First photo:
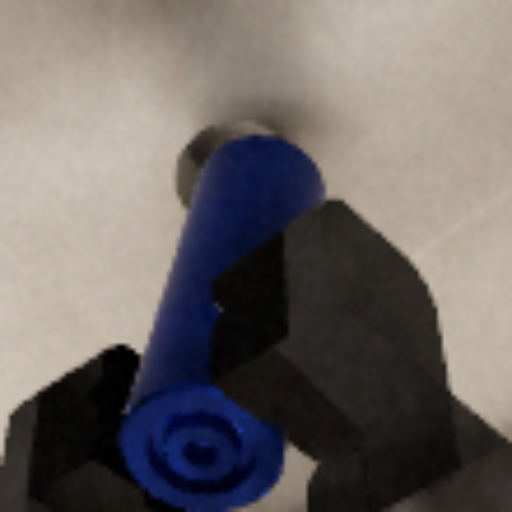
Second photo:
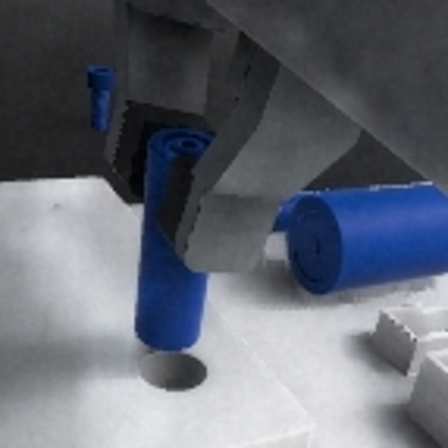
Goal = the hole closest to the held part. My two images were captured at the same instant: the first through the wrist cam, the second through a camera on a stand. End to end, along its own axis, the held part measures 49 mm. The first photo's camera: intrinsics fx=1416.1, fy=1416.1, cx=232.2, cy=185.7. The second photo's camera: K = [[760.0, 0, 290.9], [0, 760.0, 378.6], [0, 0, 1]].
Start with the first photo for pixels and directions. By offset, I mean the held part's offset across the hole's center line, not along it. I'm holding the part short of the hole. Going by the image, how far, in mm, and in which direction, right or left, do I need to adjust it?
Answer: 3.1 mm, left
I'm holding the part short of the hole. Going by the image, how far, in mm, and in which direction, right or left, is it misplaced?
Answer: 3.1 mm, right
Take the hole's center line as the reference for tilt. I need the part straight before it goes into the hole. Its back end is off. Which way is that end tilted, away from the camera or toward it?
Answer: Away from the camera.
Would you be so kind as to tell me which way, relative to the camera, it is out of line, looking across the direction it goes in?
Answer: Toward the camera
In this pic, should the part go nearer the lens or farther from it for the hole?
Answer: Farther
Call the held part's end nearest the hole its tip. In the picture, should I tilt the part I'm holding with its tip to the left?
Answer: Yes
